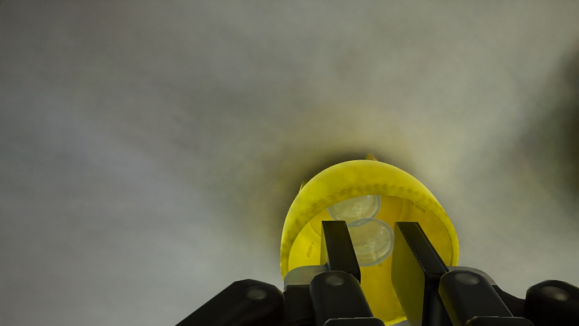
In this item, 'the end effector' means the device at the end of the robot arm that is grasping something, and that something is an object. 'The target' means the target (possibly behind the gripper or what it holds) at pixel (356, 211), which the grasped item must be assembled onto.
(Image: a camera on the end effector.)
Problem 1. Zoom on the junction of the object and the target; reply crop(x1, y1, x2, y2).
crop(320, 170, 430, 280)
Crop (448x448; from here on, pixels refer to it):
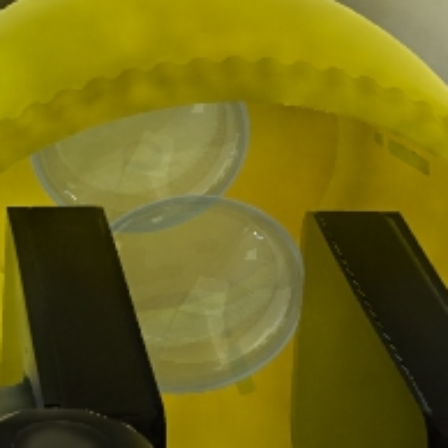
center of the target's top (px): x=147, y=167
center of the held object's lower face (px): x=182, y=272
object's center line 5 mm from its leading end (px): x=191, y=318
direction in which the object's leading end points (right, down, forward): [-0.02, -0.62, 0.79]
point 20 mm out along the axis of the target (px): x=186, y=306
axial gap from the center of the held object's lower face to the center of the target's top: 18.7 mm
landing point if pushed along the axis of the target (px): x=146, y=143
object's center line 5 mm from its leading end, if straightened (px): x=193, y=310

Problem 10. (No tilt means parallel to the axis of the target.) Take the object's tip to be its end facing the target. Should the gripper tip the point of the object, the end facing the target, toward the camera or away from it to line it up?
Away from it

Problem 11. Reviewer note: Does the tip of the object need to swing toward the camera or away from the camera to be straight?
The tip needs to swing 9° away from the camera.

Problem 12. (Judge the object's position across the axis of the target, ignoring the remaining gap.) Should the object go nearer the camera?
No
